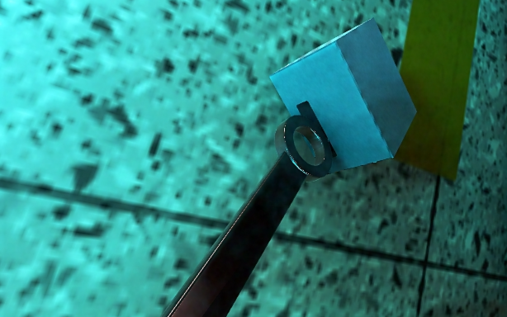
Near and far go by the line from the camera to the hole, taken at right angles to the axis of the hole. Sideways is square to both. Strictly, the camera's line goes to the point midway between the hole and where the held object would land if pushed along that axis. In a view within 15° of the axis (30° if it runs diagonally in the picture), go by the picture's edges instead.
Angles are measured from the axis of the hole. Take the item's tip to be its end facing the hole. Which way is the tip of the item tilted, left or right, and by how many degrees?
Left, 7 degrees
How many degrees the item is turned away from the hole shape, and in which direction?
9° counterclockwise
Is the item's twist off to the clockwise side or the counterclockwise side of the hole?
counterclockwise
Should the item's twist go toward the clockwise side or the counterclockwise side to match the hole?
clockwise
